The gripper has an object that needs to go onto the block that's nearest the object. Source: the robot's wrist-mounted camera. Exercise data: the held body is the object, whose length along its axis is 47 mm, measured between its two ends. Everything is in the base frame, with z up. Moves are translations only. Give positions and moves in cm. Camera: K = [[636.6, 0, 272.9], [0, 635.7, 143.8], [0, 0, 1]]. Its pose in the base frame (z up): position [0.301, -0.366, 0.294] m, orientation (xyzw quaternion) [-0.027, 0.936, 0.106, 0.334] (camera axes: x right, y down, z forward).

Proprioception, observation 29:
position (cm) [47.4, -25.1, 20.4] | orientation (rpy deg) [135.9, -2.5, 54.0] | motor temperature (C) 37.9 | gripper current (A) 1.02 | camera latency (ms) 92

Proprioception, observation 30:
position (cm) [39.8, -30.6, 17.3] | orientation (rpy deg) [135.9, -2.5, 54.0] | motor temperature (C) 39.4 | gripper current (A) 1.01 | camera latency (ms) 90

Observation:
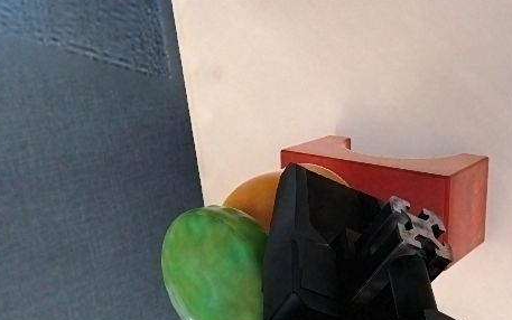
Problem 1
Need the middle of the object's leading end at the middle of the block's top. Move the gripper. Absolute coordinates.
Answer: [40.1, -30.5, 14.6]
